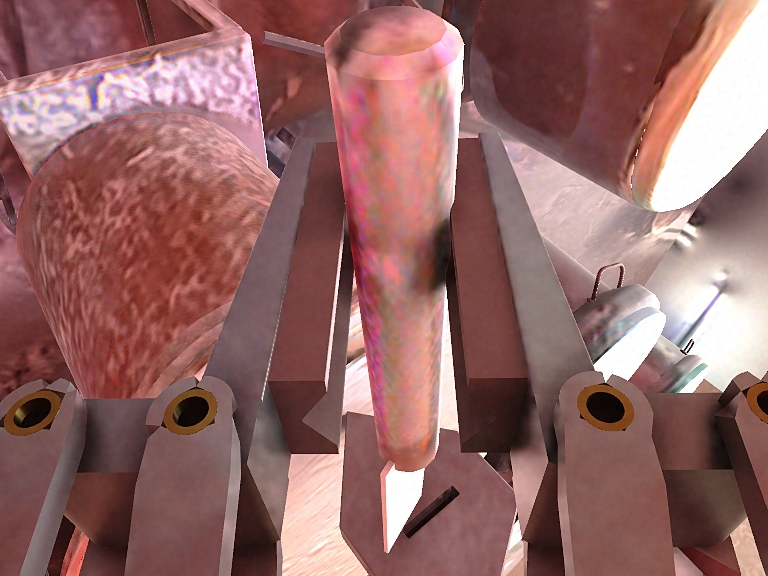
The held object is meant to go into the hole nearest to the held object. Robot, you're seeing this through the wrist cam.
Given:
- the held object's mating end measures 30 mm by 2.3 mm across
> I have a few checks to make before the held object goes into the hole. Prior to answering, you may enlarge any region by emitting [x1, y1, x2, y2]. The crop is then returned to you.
[310, 386, 500, 576]
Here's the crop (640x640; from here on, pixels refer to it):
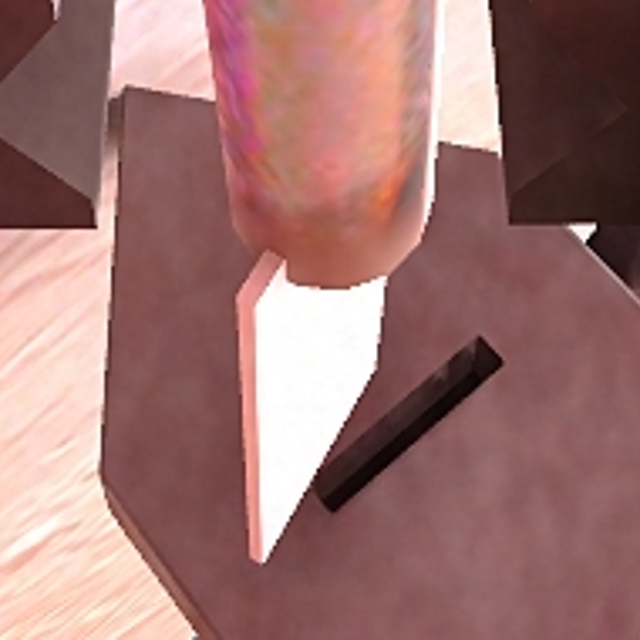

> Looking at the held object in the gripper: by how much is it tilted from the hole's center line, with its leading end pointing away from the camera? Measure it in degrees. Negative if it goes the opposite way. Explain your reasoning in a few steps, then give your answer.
If it were straight, the held object would be seen about 17° from end-on
It's seen about 16° from end-on
Its rear end leans 17 - 16 = 1° towards the camera, so its leading end points away from the camera
Answer: 1

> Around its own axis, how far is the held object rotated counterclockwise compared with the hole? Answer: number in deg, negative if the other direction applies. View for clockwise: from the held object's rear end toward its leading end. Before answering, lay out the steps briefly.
Across its leading end, its midline runs from (307, 454) to (320, 463)
Matched to the hole, that would run from (309, 452) to (319, 465)
So it's rolled about 19° counterclockwise
Answer: 19

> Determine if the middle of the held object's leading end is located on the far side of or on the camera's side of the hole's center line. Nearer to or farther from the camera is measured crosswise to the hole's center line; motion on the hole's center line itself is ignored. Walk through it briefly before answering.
Leading end at (314, 458), hole at (407, 421)
Gap along the axis ≈ 13.5 mm
Pushed straight in, it lands at (314, 489)
Its miss has a component of 74.8 px towards the camera
Scale that way ≈ 7.29 px/mm
Offset = 74.8 / 7.29 = 10.3 mm
Answer: Camera's side

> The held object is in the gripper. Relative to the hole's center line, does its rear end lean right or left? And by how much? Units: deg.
0°
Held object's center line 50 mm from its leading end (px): (313, 327)
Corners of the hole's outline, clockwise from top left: (305, 482), (479, 333), (505, 363), (331, 515)
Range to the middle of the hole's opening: 28.9 cm
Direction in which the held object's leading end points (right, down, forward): [0.03, 0.63, 0.78]
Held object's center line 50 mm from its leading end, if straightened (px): (312, 321)
